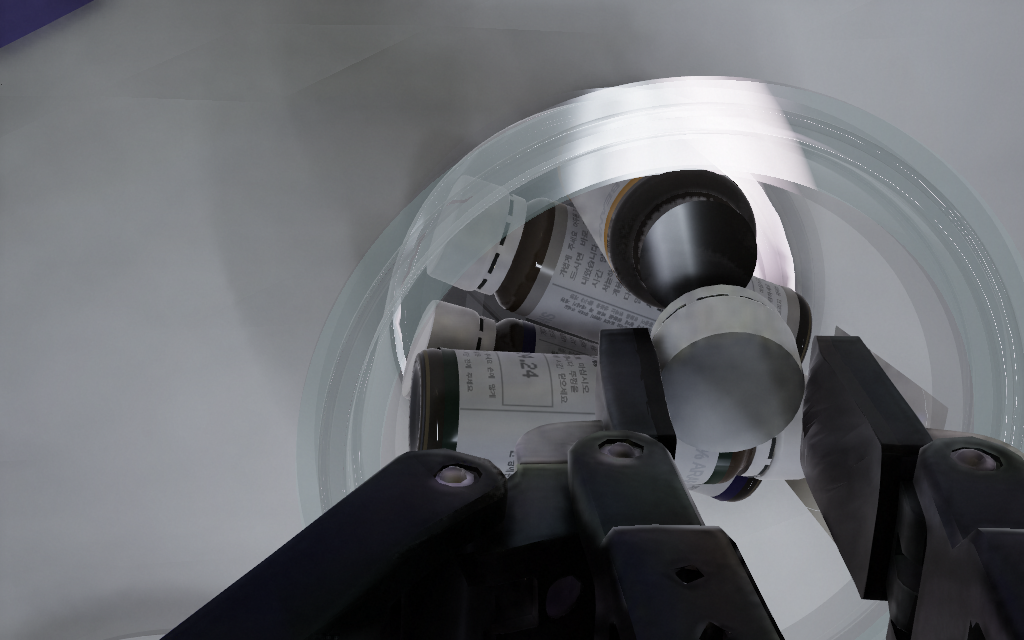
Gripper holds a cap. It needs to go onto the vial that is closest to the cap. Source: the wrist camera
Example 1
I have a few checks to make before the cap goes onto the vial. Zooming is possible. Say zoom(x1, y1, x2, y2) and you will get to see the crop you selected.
zoom(490, 160, 900, 570)
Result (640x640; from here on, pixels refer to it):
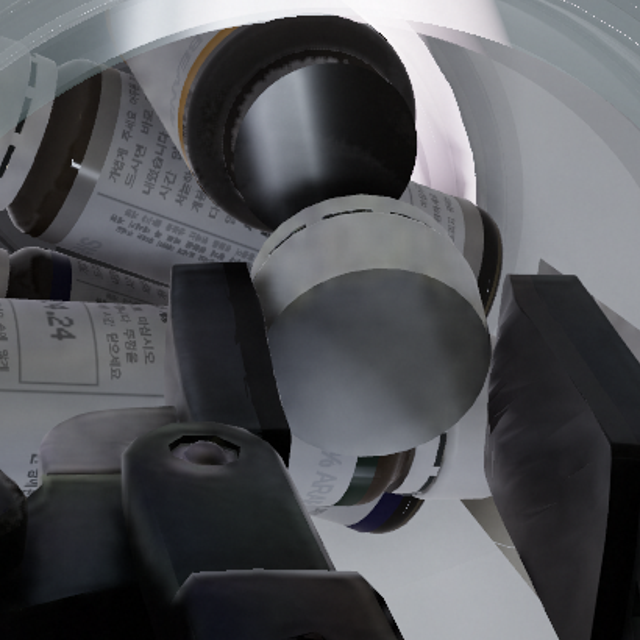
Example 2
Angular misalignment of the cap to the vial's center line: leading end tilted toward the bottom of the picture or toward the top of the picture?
Up
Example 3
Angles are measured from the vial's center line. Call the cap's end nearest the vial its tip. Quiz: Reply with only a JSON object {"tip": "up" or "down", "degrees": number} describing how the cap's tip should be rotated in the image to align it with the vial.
{"tip": "down", "degrees": 11}
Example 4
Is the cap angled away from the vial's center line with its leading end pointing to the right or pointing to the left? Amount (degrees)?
Right, 7°
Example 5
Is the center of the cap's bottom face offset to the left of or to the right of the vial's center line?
Right
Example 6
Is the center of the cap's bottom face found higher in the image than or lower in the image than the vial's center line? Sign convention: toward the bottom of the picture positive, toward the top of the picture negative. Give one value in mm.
+11.8
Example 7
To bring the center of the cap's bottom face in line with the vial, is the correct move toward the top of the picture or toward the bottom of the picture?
Up
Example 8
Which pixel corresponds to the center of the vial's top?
(325, 154)
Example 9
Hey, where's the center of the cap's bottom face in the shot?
(354, 286)
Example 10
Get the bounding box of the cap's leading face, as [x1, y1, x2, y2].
[248, 194, 461, 372]
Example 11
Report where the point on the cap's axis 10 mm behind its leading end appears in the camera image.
(368, 344)
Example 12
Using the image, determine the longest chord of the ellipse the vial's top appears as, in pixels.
190 px
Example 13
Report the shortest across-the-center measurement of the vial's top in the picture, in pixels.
171 px
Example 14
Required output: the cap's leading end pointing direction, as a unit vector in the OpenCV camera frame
[0.02, -0.52, 0.85]
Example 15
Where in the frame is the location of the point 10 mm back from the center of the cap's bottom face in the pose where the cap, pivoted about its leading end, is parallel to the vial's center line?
(383, 326)
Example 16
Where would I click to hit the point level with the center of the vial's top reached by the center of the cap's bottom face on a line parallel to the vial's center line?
(340, 266)
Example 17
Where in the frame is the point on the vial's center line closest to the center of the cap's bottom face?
(339, 170)
